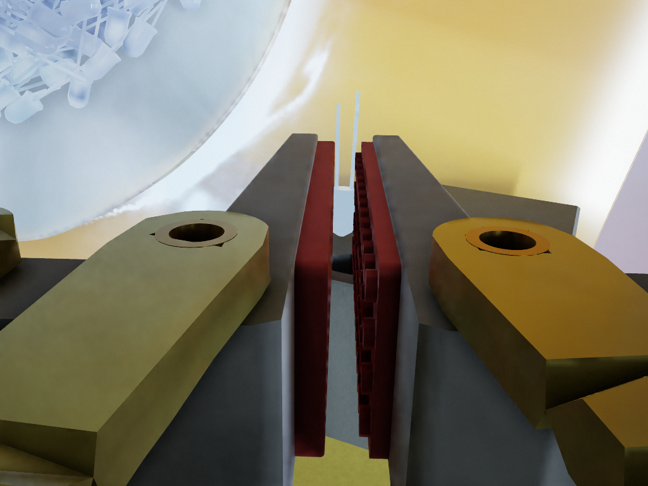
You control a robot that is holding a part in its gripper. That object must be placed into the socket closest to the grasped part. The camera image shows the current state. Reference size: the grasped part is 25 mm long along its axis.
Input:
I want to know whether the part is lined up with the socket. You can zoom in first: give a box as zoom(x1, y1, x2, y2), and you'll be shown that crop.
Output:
zoom(170, 50, 470, 350)
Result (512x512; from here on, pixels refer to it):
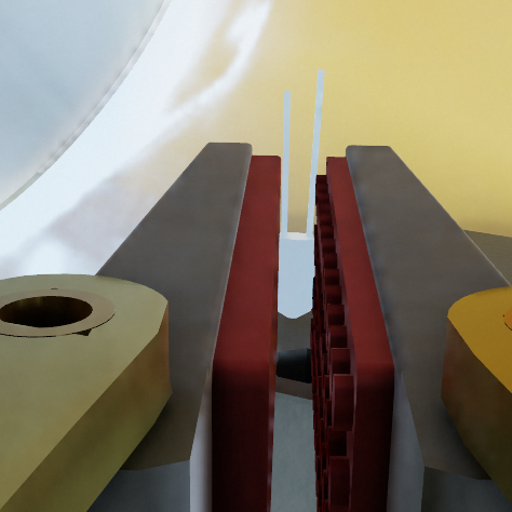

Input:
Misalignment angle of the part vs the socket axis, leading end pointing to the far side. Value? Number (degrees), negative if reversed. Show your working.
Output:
If it were straight, the part would be seen about 67° from end-on
It's seen about 78° from end-on
Its rear end leans 78 - 67 = 11° to the far side, so its leading end points to the near side
Answer: -11

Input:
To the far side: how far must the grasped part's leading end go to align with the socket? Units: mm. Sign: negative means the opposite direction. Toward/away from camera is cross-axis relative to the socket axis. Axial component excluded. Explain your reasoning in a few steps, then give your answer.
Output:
Leading end at (292, 317), socket at (307, 365)
Gap along the axis ≈ 8.4 mm
Pushed straight in, it lands at (288, 389)
Its miss has a component of 25.1 px to the near side
Scale that way ≈ 3.94 px/mm
Offset = 25.1 / 3.94 = 6.4 mm
Answer: 6.4
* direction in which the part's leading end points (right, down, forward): [-0.05, 0.97, 0.22]
